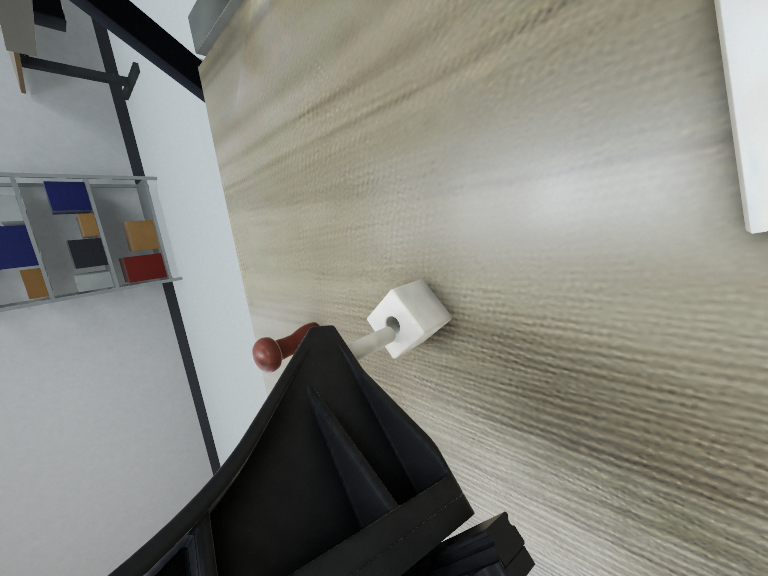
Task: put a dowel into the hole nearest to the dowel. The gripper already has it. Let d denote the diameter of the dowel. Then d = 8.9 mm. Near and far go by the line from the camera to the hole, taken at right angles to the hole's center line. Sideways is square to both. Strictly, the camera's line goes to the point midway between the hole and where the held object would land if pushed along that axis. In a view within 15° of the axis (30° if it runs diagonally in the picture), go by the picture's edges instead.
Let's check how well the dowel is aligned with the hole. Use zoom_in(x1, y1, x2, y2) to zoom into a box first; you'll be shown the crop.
zoom_in(330, 280, 430, 380)
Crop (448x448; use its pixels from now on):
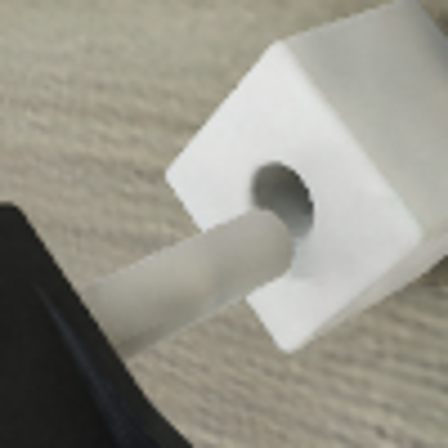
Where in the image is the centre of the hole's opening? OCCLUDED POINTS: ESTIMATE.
(278, 204)
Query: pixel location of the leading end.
(265, 243)
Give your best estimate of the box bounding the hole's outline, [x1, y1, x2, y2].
[247, 163, 311, 244]
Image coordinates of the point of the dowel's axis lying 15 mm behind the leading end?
(185, 283)
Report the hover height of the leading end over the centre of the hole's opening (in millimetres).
3
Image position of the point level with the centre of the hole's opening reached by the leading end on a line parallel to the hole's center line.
(279, 236)
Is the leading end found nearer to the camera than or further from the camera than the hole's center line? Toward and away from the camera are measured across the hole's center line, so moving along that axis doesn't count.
further
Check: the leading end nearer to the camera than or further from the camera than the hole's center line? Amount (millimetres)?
2 mm further
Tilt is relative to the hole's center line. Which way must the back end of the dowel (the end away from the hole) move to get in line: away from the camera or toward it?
Away from the camera
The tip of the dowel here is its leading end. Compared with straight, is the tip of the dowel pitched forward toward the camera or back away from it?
The tip is pitched back away from the camera.
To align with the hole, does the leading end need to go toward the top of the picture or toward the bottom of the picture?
up
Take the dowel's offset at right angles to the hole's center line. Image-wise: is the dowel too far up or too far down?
Too far down
